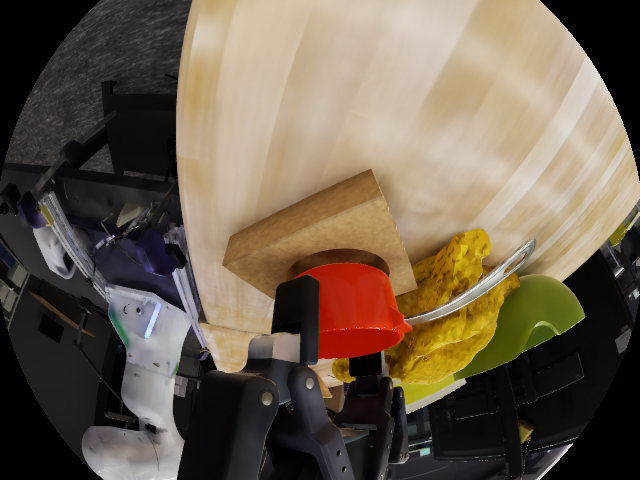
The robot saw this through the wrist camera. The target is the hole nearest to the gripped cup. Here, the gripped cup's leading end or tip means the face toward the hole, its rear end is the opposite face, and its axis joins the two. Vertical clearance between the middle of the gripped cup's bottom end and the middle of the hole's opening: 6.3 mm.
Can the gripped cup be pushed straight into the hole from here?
Yes. It's lined up and straight, so slide it straight in.
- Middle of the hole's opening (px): (337, 282)
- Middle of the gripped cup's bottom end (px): (338, 291)
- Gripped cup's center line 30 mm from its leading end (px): (343, 341)
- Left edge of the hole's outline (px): (286, 286)
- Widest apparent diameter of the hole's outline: 105 px
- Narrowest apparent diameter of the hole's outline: 55 px
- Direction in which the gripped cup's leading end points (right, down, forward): [-0.03, -0.75, 0.66]
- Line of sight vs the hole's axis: 59°
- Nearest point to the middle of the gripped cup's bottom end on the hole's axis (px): (338, 291)
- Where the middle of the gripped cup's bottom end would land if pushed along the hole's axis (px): (337, 282)
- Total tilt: 0°
